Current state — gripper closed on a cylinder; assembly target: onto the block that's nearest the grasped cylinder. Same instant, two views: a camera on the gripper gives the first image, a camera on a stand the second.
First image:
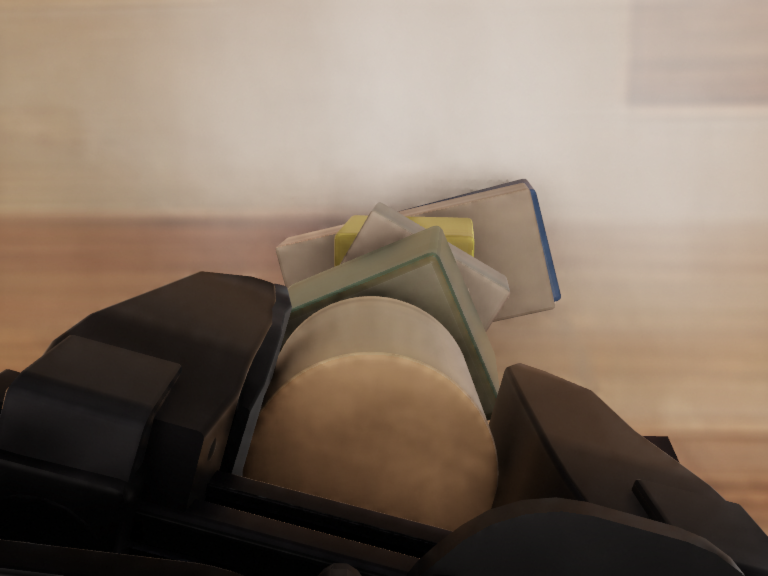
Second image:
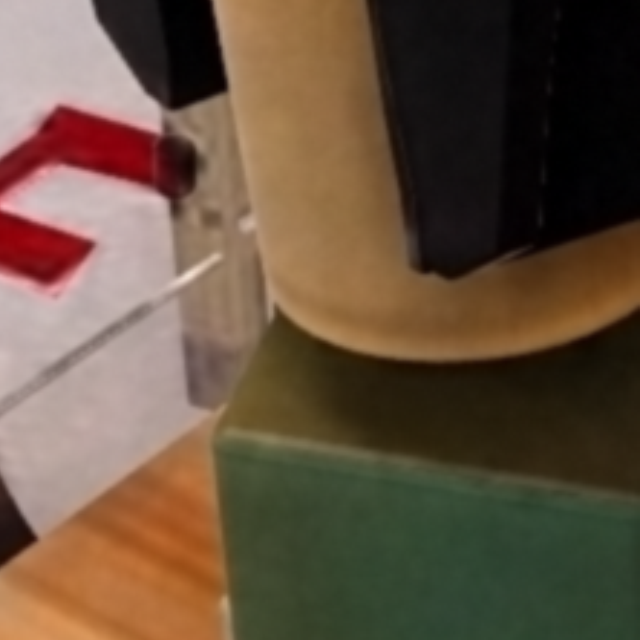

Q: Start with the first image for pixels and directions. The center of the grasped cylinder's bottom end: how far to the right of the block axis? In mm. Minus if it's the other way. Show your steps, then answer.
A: Leading end at (371, 392), block at (377, 371)
Gap along the axis ≈ 8.6 mm
Pushed straight on, it lands at (376, 374)
Its miss has a component of 0.6 px to the left
Scale that way ≈ 6.68 px/mm
Offset = 0.6 / 6.68 = 0.1 mm
=> -0.1
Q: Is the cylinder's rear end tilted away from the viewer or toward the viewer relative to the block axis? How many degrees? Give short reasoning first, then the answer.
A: Leading end at (371, 392)
30 mm back along its center line: (370, 476)
If it were straight, that would be at (345, 479)
The difference has a component of 10.0 px toward the viewer
At about 8.55 px/mm, that's 10.0 / 8.55 = 1.2 mm
Its rear end leans asin(1.2 / 30) = 2° that way, so its leading end points away from the viewer
=> 2° toward
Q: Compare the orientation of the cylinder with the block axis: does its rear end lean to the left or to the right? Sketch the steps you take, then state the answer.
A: Leading end at (371, 392)
30 mm back along its center line: (370, 476)
If it were straight, that would be at (345, 479)
The difference has a component of 23.5 px to the right
At about 9.19 px/mm, that's 23.5 / 9.19 = 2.6 mm
Its rear end leans asin(2.6 / 30) = 5° that way, so its leading end points to the left
=> Right
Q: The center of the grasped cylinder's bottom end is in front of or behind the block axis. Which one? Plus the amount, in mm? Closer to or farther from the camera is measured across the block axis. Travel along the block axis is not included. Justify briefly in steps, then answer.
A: The first image: leading end at (371, 392), block at (377, 371)
The second image: leading end at (467, 256), block at (466, 356)
Let g be the gap along the axis, d the offset away from the first image's camera, and s the offset to the right in the first image
s ≈ -0.1 mm
In the first image it looks 3.0 mm out along the axis: 0.31 g + 0.95 d = 3.0
In the second image it looks 7.1 mm out along the axis: 0.81 g + 0.34 d + 0.48 s = 7.1
Solving: g = 8.7 mm, d = 0.3 mm
=> 0.3 mm behind
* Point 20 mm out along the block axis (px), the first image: (364, 417)
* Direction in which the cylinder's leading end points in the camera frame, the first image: [-0.01, -0.19, 0.98]
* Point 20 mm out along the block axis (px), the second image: (454, 120)
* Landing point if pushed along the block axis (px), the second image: (472, 355)
